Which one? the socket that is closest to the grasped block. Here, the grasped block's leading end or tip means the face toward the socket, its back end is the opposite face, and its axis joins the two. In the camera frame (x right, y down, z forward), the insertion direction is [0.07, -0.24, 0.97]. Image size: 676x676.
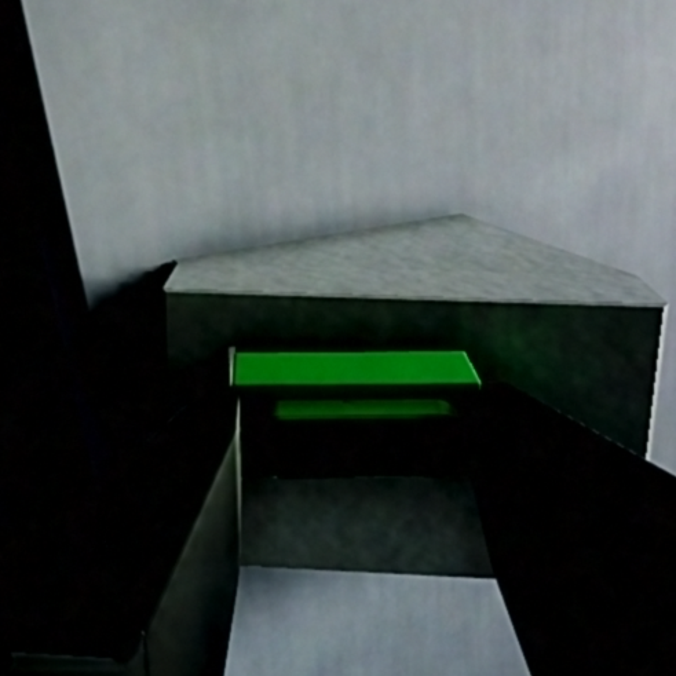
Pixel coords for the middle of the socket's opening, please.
(352, 411)

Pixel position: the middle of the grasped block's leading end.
(350, 395)

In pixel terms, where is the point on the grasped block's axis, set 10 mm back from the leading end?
(358, 439)

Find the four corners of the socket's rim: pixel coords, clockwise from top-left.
(228, 346), (482, 355), (473, 475), (229, 464)

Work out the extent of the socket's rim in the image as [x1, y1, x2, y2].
[228, 346, 482, 475]

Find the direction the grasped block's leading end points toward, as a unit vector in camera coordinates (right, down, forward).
[-0.01, -0.33, 0.94]

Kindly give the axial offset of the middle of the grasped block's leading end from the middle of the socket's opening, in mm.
7 mm

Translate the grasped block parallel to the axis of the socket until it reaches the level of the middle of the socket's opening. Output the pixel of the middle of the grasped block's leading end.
(349, 374)

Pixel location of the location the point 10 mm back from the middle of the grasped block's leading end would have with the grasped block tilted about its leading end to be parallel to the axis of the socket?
(351, 431)

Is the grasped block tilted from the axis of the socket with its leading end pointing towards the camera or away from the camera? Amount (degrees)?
towards, 6°

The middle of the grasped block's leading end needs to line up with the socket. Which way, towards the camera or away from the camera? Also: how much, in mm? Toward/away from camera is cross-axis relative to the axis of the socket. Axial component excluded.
away, 5 mm

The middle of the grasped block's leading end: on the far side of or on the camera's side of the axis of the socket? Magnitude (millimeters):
camera's side, 5 mm

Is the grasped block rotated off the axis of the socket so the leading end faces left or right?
left

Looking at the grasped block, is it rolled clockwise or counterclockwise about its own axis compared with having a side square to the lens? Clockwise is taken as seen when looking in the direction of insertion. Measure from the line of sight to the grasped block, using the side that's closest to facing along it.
clockwise

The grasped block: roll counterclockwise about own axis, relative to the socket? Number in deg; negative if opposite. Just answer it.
+1

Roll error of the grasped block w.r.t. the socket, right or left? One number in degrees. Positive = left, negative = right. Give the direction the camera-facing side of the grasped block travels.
+1
